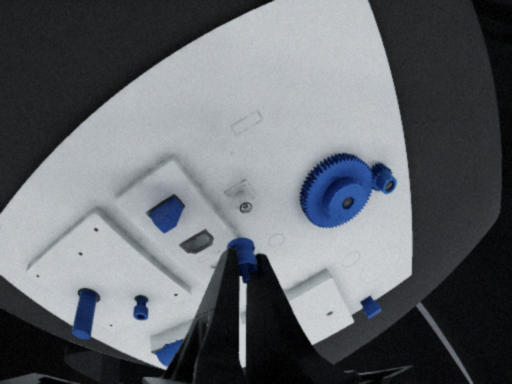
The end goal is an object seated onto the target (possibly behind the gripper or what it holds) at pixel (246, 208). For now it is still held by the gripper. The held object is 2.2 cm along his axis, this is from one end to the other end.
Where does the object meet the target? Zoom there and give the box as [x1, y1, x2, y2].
[170, 180, 280, 290]
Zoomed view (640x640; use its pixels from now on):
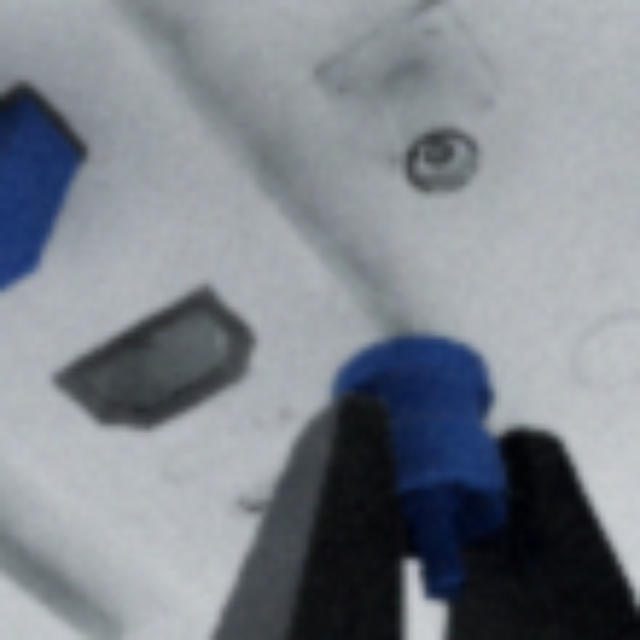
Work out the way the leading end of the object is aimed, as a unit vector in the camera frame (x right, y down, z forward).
[-0.17, -0.64, 0.75]
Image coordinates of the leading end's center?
(409, 382)
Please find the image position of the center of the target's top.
(443, 164)
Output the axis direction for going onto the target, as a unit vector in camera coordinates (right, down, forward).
[-0.25, -0.50, 0.83]
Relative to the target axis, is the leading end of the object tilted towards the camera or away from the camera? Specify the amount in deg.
Towards, 8°
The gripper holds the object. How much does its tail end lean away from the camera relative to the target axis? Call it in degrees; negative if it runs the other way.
8
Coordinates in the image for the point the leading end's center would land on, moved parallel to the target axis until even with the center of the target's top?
(346, 180)
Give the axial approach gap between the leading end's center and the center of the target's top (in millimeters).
33 mm
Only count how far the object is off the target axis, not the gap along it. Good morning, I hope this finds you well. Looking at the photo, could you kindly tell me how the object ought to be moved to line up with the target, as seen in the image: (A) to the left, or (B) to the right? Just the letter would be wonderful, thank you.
B
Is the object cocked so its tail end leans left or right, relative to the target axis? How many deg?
Left, 7°
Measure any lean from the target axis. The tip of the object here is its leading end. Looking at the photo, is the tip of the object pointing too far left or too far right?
It's pointing too far right.
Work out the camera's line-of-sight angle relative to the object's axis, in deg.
52°
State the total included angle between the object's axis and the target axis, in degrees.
10°
